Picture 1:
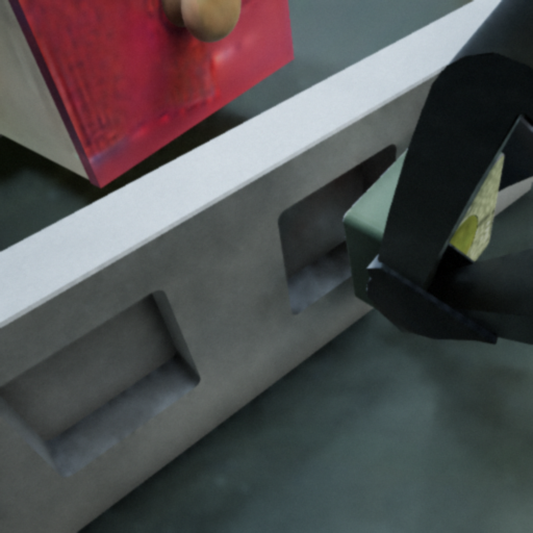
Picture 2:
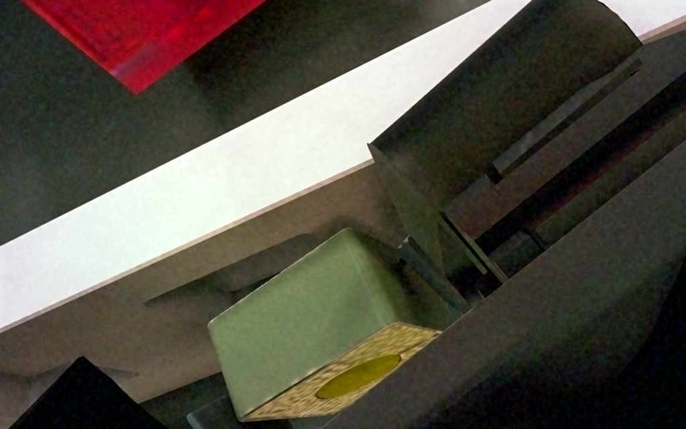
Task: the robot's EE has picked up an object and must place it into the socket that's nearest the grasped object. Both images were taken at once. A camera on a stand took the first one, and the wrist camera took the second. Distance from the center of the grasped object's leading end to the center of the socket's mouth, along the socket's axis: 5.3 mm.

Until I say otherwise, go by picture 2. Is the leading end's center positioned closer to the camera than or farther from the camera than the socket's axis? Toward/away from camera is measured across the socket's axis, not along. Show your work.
Picture 2: leading end at (321, 290), socket at (267, 291)
Picture 1: leading end at (390, 215), socket at (342, 233)
Let g be the gap along the axis, d the offset away from picture 2's camera, and s the offset to the right in picture 2
s ≈ 11.8 mm
In picture 2 it looks 2.5 mm out along the axis: 0.93 g + 0.36 d - 0.02 s = 2.5
In picture 1 it looks -11.6 mm across the axis (down is positive): 0.84 d - 0.55 s = -11.6
Solving: g = 5.3 mm, d = -6.1 mm
Final answer: closer

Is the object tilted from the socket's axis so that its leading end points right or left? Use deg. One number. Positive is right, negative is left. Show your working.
Leading end at (321, 290)
20 mm back along its center line: (358, 374)
If it were straight, that would be at (345, 379)
The difference has a component of 13.7 px right
At about 4.89 px/mm, that's 13.7 / 4.89 = 2.8 mm
Its rear end leans asin(2.8 / 20) = 8° that way, so its leading end points left
Final answer: -8

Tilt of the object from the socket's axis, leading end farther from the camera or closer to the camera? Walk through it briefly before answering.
If it were straight, the object would be seen about 70° from end-on
It's seen about 68° from end-on
Its rear end leans 70 - 68 = 2° closer to the camera, so its leading end points farther from the camera
Final answer: farther

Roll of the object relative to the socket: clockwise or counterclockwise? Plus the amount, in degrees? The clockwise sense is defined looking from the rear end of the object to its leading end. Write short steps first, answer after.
Across its leading end, its midline runs from (257, 332) to (390, 244)
Matched to the socket, that would run from (251, 331) to (395, 247)
So it's rolled about 8° counterclockwise
Final answer: 8° counterclockwise
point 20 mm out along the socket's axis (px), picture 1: (396, 272)
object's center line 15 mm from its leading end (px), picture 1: (438, 239)
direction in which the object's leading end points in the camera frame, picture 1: [-0.72, -0.46, 0.53]
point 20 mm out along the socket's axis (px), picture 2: (286, 375)
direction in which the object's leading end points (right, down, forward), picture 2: [-0.39, -0.80, 0.46]
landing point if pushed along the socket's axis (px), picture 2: (315, 268)
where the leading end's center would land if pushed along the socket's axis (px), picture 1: (376, 206)
